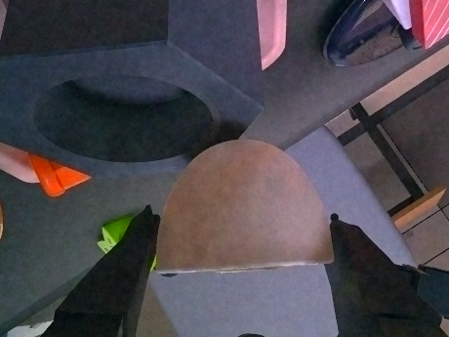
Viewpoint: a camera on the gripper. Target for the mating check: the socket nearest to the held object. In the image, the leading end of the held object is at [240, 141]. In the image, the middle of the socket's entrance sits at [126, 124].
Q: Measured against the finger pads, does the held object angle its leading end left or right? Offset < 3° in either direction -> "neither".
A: Left
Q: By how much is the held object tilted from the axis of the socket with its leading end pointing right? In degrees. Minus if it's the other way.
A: -1
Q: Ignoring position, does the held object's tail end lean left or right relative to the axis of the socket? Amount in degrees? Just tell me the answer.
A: Right, 1°
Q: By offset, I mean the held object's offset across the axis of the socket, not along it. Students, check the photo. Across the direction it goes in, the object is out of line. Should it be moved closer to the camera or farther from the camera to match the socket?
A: Closer
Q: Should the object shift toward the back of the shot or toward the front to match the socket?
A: Toward the front
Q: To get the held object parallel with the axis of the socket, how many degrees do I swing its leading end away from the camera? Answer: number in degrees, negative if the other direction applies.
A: 15
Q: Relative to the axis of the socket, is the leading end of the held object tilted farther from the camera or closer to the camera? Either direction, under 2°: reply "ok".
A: Closer
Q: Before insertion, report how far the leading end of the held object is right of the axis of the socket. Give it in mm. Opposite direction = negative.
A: 26.2
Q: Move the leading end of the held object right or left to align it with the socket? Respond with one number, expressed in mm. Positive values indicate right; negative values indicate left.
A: -26.2
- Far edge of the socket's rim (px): [132, 162]
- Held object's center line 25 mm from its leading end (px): [244, 250]
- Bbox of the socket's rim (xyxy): [33, 74, 212, 162]
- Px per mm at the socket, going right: 4.5
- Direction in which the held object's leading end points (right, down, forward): [-0.06, -0.96, 0.28]
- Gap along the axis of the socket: 3.4 mm
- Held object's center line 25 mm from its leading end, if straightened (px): [245, 245]
